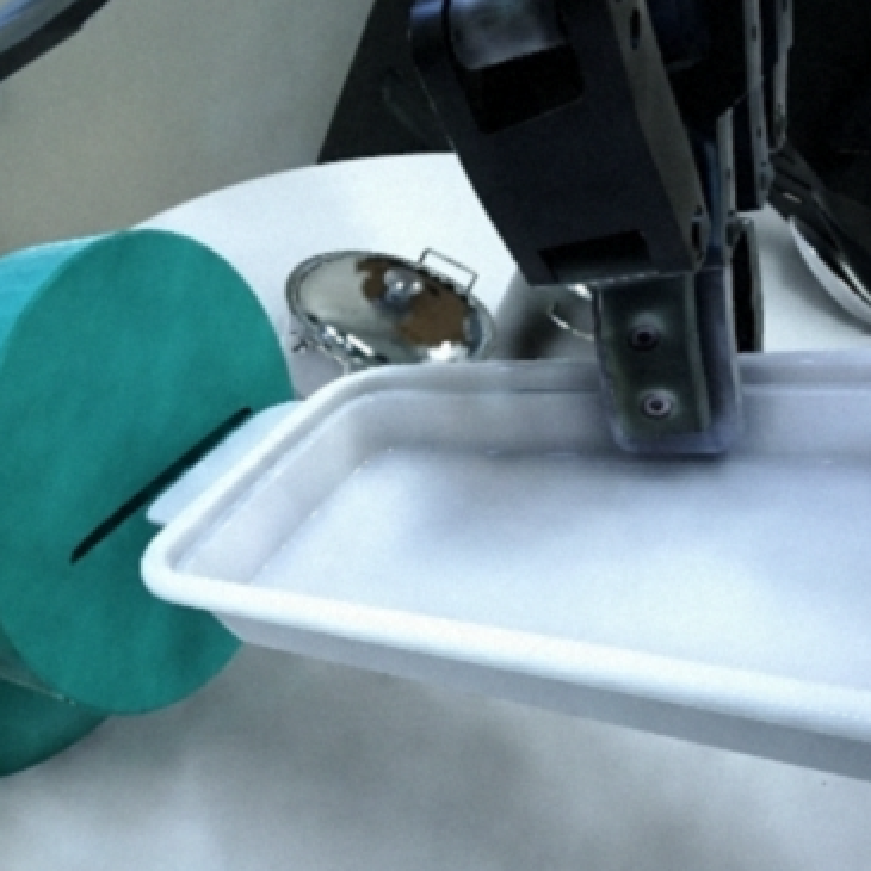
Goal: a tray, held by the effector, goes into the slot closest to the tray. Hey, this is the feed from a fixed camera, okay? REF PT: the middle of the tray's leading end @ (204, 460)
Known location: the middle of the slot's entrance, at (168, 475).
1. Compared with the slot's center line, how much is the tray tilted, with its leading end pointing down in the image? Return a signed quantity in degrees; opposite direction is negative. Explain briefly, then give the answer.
Leading end at (204, 460)
50 mm back along its center line: (396, 470)
If it were straight, that would be at (396, 473)
The difference has a component of 2.9 px up in the image
At about 4.91 px/mm, that's 2.9 / 4.91 = 0.6 mm
Its tail end leans asin(0.6 / 50) = 1° that way, so its leading end points down in the image
=> 1

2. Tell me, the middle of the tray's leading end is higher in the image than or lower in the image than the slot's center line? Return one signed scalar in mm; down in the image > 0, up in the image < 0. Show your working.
Leading end at (204, 460), slot at (168, 475)
Gap along the axis ≈ 12.5 mm
Pushed straight in, it lands at (165, 457)
Its miss has a component of 17.4 px up in the image
Scale that way ≈ 3.95 px/mm
Offset = 17.4 / 3.95 = 4.4 mm
=> -4.4

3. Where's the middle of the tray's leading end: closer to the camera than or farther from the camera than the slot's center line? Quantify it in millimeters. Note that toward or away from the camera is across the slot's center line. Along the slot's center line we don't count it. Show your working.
Leading end at (204, 460), slot at (168, 475)
Gap along the axis ≈ 12.5 mm
Pushed straight in, it lands at (165, 457)
Its miss has a component of 5.0 px closer to the camera
Scale that way ≈ 2.59 px/mm
Offset = 5.0 / 2.59 = 1.9 mm
=> closer, 1.9 mm
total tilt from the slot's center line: 1 degree
